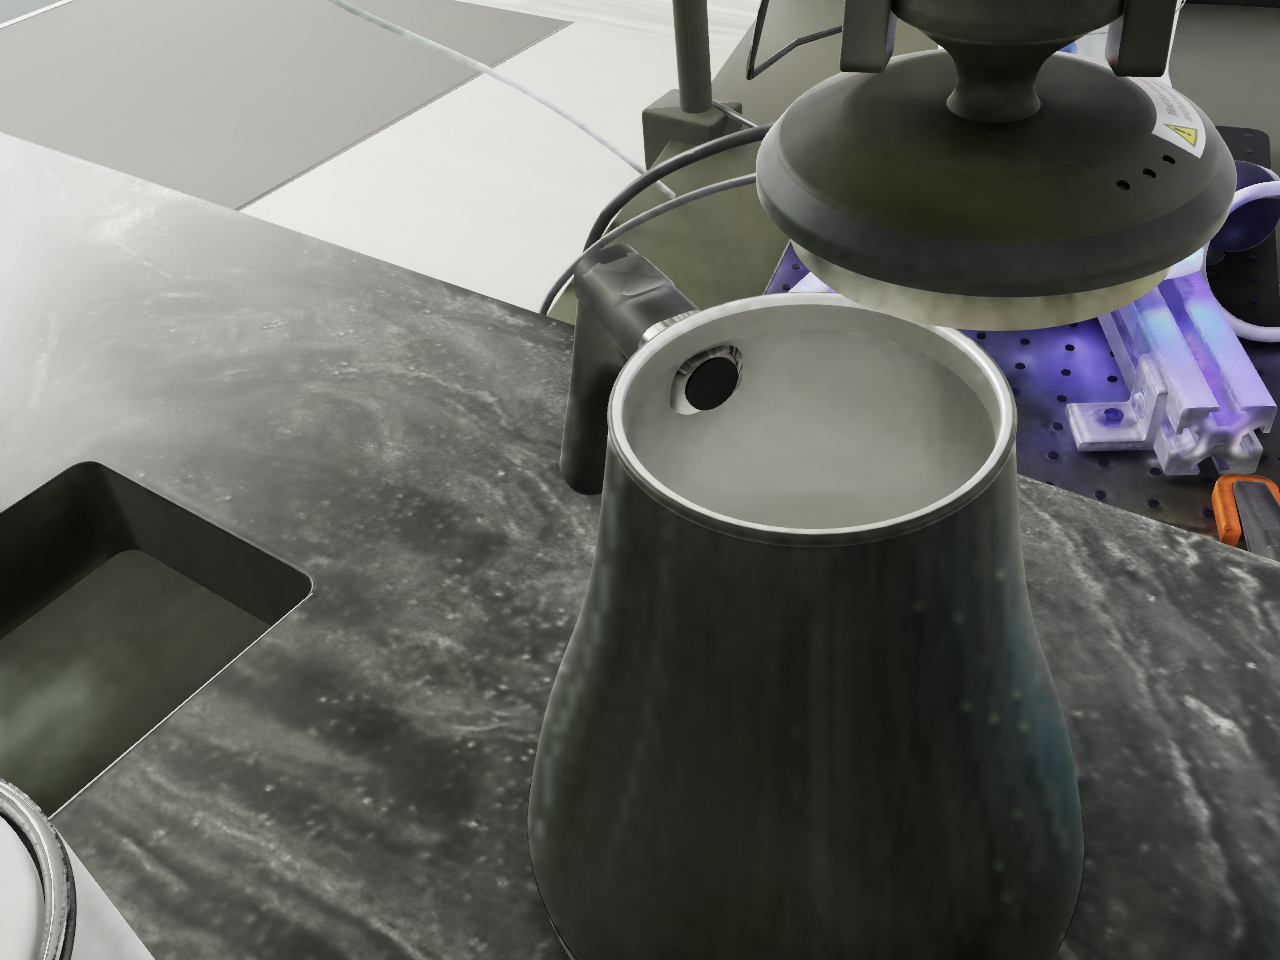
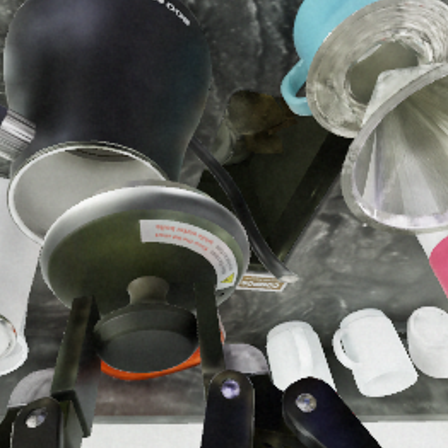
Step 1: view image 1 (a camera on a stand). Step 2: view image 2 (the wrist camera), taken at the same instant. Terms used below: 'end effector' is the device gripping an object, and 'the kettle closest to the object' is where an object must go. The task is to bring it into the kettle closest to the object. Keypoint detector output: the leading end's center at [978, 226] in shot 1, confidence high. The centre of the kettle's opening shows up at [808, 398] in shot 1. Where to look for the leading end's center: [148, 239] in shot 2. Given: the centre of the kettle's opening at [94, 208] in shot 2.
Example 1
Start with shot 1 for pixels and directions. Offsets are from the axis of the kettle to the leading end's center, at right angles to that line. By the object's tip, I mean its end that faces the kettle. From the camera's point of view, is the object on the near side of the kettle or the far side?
The far side.

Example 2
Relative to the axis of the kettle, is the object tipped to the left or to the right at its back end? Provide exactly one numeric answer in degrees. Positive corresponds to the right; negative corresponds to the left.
0

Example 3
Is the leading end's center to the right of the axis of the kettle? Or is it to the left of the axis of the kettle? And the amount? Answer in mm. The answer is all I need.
29.4 mm right

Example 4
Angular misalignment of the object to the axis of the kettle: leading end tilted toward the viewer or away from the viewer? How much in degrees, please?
0°

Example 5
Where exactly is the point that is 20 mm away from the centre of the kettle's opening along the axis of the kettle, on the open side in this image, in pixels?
[810, 314]

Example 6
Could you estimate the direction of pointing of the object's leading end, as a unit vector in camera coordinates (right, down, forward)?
[0.08, 0.75, 0.66]

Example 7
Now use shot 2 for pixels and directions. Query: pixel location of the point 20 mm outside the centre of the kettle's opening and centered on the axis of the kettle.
[89, 239]

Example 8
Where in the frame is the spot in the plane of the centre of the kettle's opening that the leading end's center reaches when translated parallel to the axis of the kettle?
[148, 183]

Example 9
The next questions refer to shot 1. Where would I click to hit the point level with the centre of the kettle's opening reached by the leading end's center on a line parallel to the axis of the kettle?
[958, 376]
